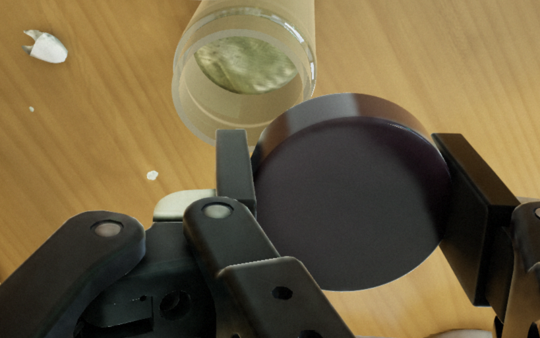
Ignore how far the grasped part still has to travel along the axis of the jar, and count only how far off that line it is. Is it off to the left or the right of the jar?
right
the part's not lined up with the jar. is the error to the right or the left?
to the right
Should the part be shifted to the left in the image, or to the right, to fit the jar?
It should be shifted to the left.
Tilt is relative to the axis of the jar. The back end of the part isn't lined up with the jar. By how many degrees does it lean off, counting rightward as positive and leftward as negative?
+7°
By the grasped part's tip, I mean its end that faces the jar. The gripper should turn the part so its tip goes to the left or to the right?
So the tip goes to the right.
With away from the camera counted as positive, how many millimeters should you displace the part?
-1.8 mm
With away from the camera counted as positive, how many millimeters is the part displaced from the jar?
1.8 mm
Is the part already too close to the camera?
No
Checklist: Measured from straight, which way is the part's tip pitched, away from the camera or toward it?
The tip is pitched 3° away from the camera.
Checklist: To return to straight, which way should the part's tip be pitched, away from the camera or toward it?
The tip should be pitched 3° toward the camera.
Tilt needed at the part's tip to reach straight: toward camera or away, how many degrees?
Toward, 3°
